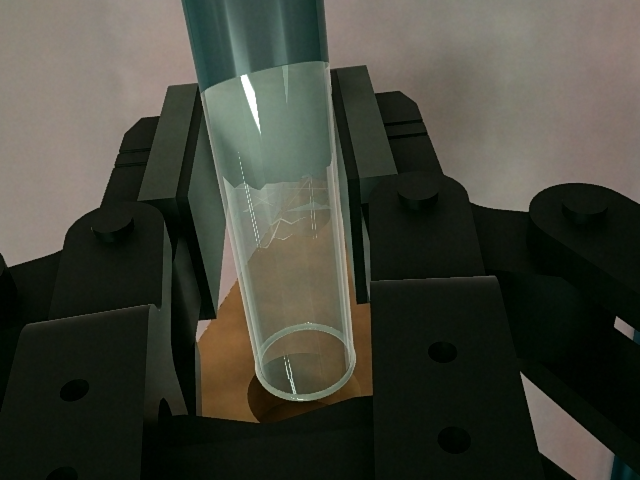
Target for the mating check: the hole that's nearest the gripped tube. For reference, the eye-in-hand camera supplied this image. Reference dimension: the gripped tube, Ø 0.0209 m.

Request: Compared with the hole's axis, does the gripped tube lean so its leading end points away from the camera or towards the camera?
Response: Away

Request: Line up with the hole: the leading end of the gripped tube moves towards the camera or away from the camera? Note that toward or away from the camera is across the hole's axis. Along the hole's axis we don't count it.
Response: Towards

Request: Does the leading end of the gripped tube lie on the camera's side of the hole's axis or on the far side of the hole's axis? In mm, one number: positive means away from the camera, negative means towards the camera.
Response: 2

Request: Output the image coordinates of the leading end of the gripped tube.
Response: (305, 363)

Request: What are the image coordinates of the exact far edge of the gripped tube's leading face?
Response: (306, 327)

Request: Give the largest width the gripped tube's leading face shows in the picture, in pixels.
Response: 101

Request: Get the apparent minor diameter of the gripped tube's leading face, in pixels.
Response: 74

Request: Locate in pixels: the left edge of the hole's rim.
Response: (247, 392)

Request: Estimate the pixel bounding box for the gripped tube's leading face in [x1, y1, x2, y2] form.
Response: [255, 327, 356, 402]

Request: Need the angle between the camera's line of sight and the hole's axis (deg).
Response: 42

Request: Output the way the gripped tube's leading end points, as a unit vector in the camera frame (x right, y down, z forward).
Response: [0.09, 0.79, 0.61]

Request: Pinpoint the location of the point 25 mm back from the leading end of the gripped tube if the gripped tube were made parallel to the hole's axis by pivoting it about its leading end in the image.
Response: (307, 267)

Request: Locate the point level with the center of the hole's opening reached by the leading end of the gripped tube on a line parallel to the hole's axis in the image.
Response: (305, 386)

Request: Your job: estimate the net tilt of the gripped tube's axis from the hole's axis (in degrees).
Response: 7
